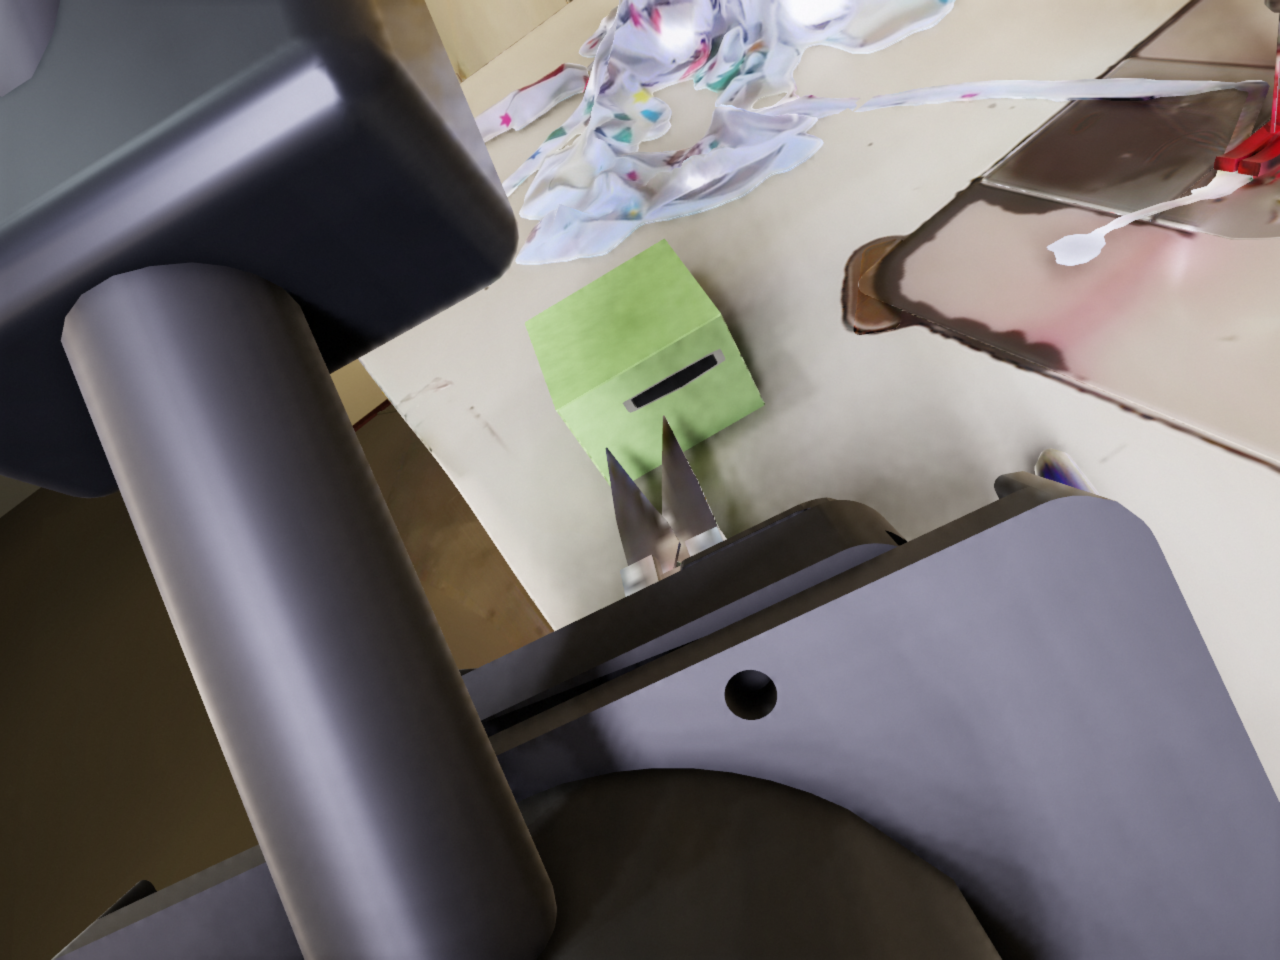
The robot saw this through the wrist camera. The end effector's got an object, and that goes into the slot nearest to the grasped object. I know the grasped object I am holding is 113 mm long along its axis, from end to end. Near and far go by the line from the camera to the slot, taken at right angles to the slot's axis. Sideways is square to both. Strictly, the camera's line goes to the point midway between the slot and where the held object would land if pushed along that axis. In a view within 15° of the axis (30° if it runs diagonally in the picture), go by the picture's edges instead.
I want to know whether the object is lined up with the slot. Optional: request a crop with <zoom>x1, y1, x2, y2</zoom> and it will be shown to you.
<zoom>490, 290, 800, 600</zoom>
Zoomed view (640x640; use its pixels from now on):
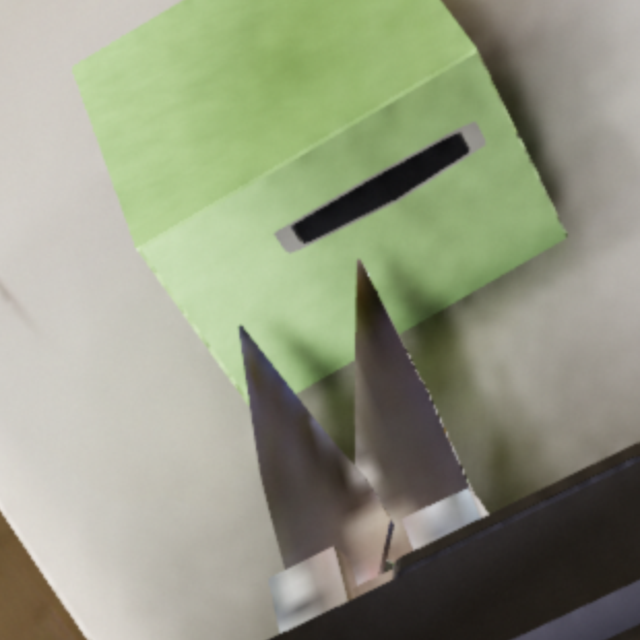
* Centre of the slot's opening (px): (381, 190)
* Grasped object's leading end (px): (300, 292)
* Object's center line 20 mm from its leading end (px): (339, 410)
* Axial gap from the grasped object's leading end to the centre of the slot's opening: 0.0089 m
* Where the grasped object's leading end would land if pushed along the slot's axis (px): (281, 253)
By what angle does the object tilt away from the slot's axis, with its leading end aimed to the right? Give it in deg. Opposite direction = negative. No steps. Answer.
+5
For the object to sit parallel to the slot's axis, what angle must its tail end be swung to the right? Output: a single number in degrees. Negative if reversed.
+5
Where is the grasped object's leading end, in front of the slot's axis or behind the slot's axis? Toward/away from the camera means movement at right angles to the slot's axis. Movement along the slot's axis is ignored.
Behind
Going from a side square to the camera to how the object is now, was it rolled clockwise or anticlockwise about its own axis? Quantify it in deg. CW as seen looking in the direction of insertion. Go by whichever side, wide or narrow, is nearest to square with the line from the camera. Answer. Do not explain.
12 degrees anticlockwise
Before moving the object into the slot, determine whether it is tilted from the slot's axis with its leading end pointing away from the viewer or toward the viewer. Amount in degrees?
7 degrees toward
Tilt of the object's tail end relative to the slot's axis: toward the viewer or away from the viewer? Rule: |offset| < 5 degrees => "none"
Away
